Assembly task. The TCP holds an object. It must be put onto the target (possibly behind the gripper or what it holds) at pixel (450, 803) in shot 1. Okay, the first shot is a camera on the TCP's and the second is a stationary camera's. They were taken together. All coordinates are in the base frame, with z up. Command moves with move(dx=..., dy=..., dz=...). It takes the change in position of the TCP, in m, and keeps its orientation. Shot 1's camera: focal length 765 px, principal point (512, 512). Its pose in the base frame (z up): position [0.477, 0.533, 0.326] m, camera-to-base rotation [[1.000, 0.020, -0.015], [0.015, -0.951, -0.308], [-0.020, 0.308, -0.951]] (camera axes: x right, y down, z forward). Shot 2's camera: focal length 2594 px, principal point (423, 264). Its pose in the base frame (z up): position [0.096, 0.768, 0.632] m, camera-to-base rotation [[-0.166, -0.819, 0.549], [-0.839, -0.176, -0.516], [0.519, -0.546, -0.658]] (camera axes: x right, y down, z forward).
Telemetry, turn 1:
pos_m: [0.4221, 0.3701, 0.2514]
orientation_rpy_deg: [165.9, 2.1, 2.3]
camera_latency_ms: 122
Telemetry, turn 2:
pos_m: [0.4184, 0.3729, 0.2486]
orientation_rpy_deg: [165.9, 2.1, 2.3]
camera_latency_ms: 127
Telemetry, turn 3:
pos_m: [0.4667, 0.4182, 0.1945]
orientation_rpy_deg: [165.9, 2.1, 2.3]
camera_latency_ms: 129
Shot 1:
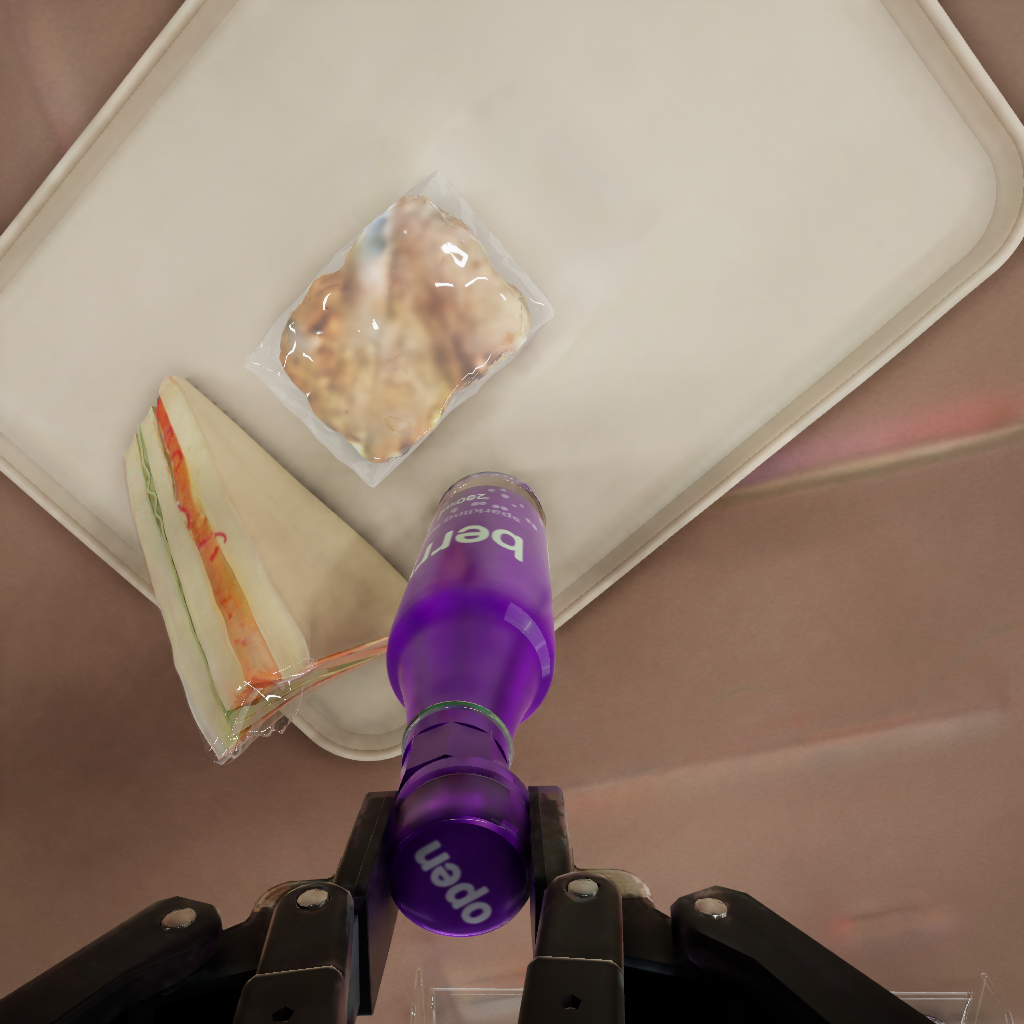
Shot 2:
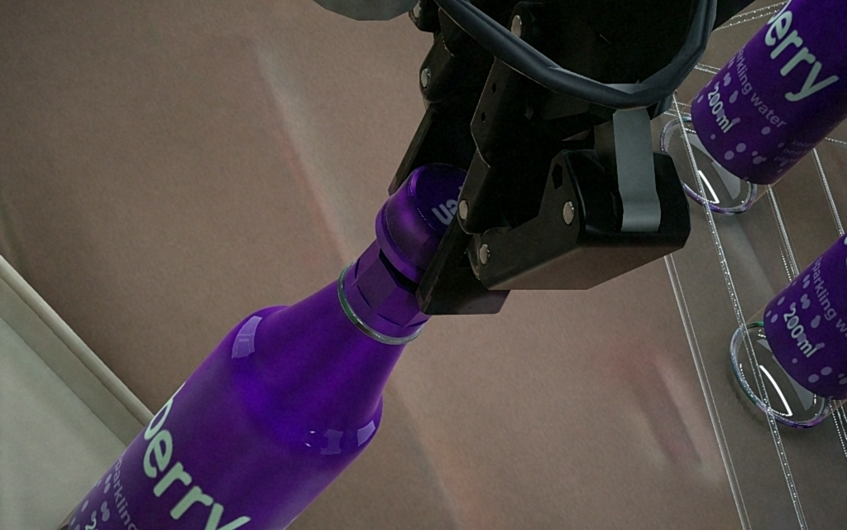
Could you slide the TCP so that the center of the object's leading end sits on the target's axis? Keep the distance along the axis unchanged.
move(dx=-0.0034, dy=0.0004, dz=0.0000)

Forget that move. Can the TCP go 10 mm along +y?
move(dx=0.0000, dy=0.0100, dz=0.0000)
